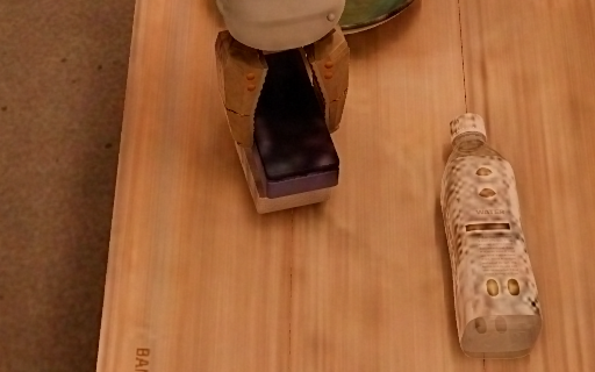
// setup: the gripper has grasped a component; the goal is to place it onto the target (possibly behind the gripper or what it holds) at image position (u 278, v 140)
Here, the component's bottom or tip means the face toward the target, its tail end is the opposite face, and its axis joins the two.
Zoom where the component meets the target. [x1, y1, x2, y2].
[170, 40, 380, 250]
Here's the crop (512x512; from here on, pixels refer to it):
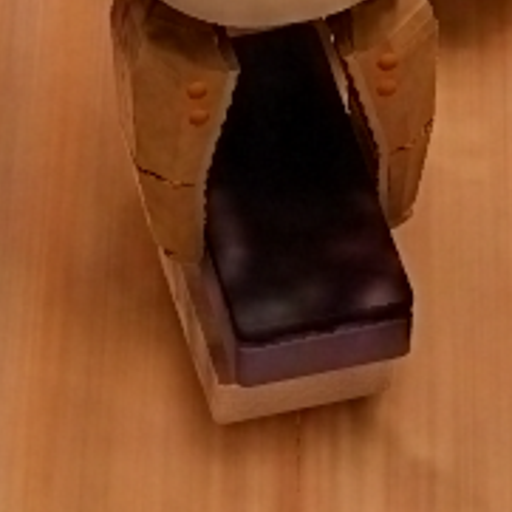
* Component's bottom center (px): (277, 231)
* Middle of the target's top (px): (265, 245)
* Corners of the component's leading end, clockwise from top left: (149, 112), (313, 81), (412, 357), (238, 392)
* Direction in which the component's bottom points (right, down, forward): [-0.02, 0.62, 0.78]
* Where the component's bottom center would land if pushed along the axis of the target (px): (275, 253)
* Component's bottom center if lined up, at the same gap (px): (267, 223)

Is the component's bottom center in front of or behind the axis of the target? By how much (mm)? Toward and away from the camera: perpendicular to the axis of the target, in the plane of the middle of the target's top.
In front, 3 mm

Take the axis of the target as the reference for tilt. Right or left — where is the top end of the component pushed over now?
It is pushed over to the left.

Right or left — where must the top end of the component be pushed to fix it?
It must be pushed to the right.

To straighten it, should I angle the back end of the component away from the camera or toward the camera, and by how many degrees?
Toward the camera, 3 degrees

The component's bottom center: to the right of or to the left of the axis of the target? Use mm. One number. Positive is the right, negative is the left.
4

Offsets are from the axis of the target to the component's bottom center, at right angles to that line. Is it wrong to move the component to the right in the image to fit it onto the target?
Yes

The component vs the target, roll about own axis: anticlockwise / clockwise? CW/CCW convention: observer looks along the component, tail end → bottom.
Clockwise
